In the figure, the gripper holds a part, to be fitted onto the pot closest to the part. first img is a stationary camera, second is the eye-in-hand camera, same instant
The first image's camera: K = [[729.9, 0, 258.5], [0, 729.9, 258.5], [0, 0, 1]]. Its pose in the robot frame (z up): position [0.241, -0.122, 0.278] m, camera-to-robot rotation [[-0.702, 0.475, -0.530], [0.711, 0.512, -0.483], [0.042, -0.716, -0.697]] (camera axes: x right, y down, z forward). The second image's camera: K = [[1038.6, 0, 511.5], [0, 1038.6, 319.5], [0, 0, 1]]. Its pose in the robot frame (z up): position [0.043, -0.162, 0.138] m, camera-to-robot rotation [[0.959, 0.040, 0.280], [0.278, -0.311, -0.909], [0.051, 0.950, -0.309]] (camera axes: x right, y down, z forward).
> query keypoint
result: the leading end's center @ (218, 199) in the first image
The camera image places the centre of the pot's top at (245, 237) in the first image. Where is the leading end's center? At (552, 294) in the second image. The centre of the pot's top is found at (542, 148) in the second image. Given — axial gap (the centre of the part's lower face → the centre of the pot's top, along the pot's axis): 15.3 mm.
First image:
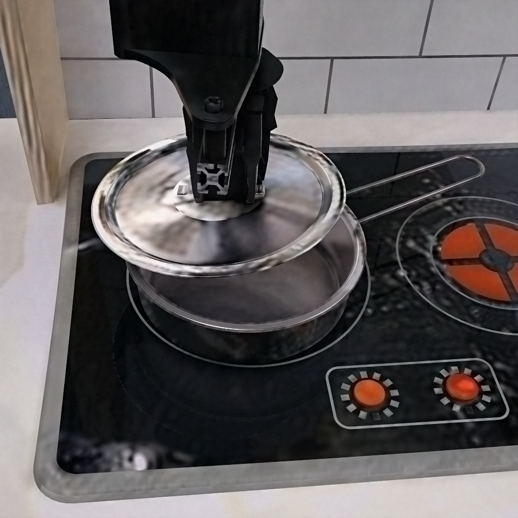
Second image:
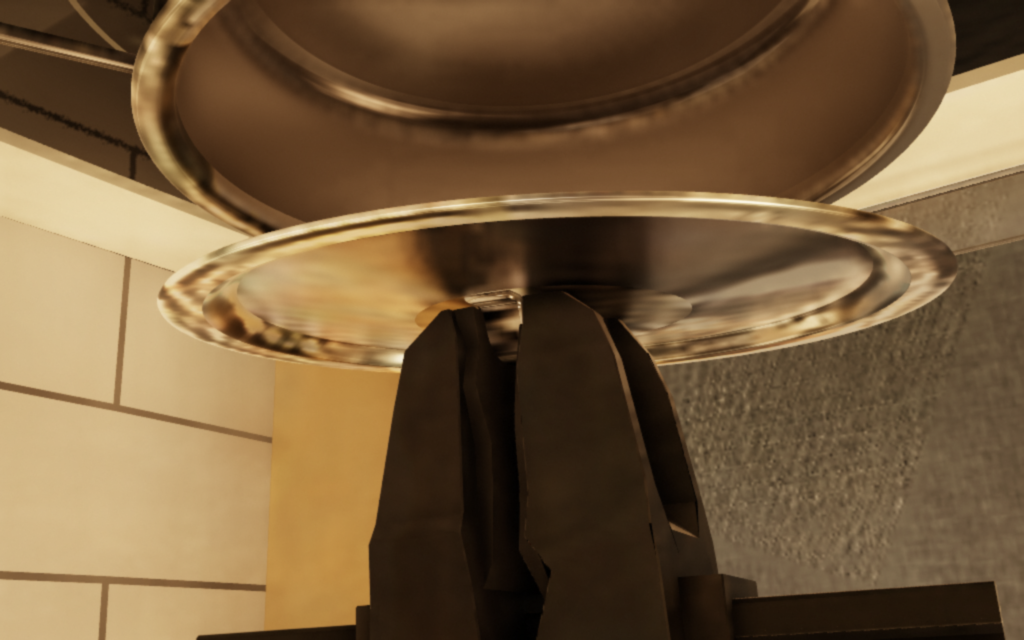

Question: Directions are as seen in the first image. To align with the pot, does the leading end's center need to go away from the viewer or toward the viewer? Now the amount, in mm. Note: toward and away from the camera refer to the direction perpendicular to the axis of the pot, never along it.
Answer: toward, 5.3 mm

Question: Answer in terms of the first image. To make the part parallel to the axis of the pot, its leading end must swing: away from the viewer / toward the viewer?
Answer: away

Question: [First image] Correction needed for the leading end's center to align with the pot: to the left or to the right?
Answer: right

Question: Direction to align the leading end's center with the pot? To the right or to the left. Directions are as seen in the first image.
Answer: right

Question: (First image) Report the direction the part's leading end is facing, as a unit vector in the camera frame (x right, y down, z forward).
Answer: [0.05, 0.76, 0.65]

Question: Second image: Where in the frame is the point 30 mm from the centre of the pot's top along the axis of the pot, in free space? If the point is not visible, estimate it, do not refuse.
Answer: (557, 376)

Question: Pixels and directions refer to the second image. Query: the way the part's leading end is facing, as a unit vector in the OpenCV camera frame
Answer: [-0.03, -0.98, 0.20]

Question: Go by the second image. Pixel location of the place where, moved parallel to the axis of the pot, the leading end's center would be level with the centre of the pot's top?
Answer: (545, 190)

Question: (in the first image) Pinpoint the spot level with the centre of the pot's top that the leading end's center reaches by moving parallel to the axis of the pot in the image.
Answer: (218, 227)

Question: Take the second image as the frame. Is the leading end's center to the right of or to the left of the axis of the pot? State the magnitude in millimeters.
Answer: right, 0.1 mm
